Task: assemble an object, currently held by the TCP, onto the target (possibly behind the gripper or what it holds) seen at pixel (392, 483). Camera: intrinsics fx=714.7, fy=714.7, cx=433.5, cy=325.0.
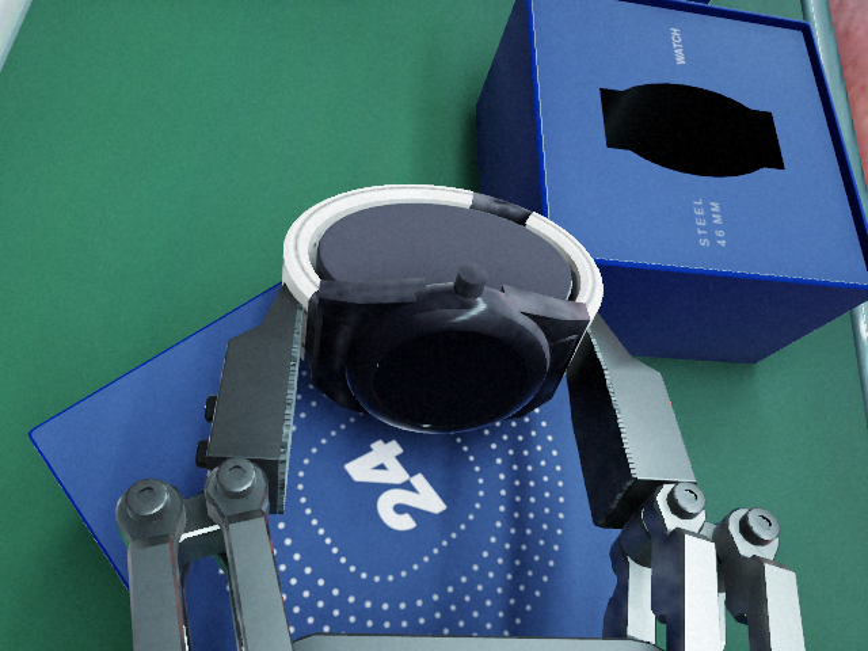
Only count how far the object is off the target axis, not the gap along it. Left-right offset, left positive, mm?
-6 mm
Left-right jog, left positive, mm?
6 mm
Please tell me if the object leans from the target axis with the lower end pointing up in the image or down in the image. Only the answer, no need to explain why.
Down
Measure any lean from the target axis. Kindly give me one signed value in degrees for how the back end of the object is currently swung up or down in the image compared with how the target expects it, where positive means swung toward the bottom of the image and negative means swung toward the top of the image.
-20°
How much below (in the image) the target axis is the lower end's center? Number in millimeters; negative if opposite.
-11
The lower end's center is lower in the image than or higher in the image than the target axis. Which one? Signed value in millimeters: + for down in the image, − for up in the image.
-11
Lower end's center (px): (429, 423)
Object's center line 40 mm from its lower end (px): (465, 305)
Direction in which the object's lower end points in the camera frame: [-0.18, 0.68, 0.71]
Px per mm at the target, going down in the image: 4.0
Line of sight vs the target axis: 13°
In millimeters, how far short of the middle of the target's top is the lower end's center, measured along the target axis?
Can't tell exactly from nearly end-on: probably 3 to 23 mm. A look from the side would help.
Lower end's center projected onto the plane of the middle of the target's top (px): (415, 442)
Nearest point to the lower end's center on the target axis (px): (405, 467)
